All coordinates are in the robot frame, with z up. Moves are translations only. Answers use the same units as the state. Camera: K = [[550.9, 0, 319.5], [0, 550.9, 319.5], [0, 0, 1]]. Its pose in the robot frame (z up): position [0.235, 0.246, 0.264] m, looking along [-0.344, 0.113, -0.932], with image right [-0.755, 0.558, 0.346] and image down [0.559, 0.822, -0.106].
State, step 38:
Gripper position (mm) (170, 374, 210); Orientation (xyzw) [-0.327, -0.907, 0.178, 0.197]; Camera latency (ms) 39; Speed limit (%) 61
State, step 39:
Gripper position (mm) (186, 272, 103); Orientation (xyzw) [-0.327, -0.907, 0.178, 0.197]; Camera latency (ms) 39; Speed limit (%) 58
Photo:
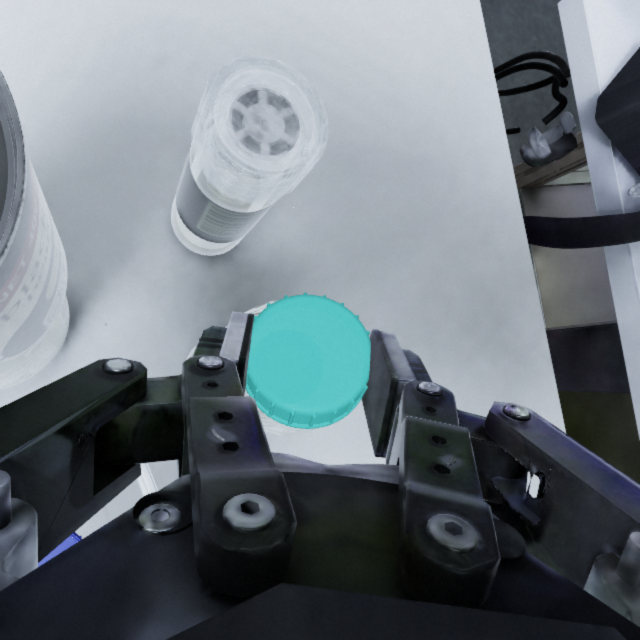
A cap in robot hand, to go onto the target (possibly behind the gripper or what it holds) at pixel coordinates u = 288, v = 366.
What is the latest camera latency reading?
39 ms
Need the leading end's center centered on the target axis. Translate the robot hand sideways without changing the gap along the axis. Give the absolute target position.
(186, 272, 103)
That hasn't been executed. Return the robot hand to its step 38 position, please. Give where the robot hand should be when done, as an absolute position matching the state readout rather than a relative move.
(170, 374, 210)
